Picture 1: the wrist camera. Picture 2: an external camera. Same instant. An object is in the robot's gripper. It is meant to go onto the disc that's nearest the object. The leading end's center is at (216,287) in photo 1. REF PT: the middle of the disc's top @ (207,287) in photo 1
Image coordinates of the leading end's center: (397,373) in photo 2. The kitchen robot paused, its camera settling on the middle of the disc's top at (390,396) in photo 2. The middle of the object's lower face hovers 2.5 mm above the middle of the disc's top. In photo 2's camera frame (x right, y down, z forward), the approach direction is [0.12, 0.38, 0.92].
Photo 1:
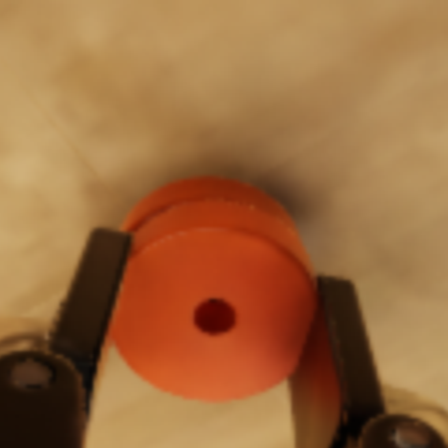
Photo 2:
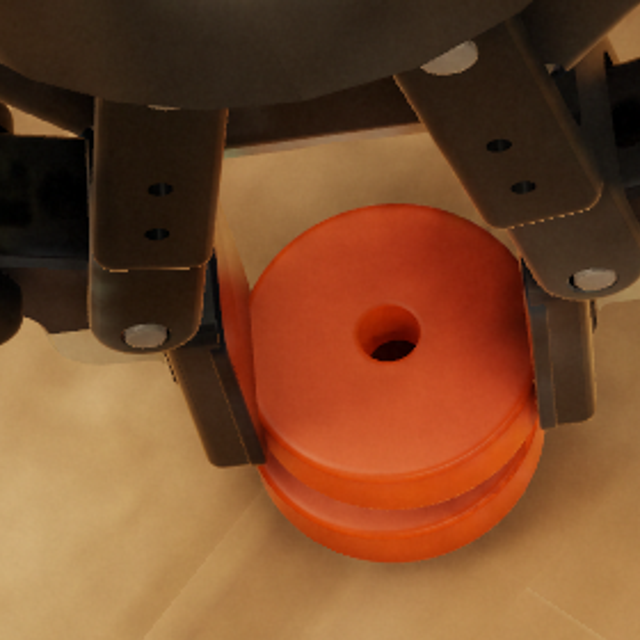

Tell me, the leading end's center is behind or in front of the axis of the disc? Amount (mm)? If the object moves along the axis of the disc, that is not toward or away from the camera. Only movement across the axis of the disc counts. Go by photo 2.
1.6 mm behind
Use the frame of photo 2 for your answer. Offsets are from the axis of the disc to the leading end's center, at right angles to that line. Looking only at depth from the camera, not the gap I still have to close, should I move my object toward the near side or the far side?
Toward the near side.
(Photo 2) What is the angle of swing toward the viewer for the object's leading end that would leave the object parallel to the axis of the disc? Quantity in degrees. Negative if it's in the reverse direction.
-1.2
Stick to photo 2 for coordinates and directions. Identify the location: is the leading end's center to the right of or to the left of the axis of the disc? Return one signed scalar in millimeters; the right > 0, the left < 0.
1.6
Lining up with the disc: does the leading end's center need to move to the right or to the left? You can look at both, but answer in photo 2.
left
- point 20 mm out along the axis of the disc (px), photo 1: (200,356)
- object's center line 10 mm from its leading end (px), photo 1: (214,320)
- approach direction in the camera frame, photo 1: [-0.03, -0.47, 0.88]
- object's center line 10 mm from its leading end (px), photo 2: (389,338)
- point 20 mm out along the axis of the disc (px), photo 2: (371,330)
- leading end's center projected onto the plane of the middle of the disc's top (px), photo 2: (399,381)
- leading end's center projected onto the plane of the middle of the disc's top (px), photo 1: (216,280)
